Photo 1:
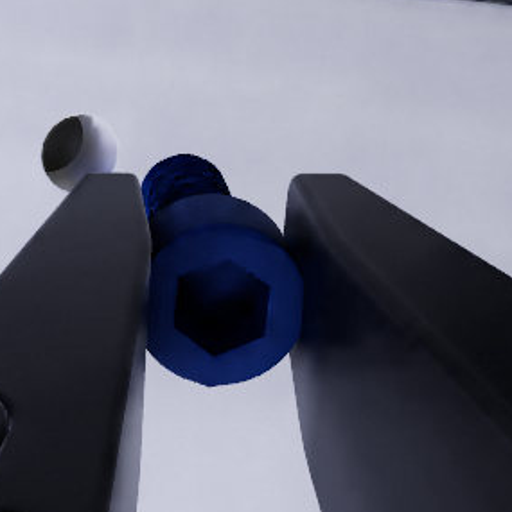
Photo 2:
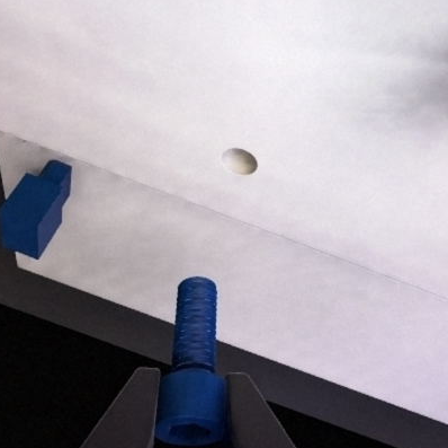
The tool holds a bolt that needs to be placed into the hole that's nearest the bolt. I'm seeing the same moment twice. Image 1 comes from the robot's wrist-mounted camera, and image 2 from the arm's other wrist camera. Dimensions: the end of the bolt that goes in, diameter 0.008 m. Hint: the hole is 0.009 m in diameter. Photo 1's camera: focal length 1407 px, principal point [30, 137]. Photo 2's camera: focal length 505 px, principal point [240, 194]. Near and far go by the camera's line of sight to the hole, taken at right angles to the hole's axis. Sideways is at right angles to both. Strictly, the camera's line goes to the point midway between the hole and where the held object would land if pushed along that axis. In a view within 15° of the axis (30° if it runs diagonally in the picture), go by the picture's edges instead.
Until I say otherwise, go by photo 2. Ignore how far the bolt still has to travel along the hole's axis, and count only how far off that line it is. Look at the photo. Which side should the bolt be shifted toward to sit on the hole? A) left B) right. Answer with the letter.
A
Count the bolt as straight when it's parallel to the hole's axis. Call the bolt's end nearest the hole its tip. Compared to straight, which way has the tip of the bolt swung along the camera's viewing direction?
Away from the camera
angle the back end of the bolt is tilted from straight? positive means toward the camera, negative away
+7°
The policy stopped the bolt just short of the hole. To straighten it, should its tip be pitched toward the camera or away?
Its tip should be pitched toward the camera.
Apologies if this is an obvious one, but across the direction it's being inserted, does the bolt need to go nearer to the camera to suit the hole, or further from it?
nearer
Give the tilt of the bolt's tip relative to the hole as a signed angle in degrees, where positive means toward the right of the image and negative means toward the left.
-14°
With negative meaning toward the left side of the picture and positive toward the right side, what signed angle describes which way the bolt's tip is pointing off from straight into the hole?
-14°
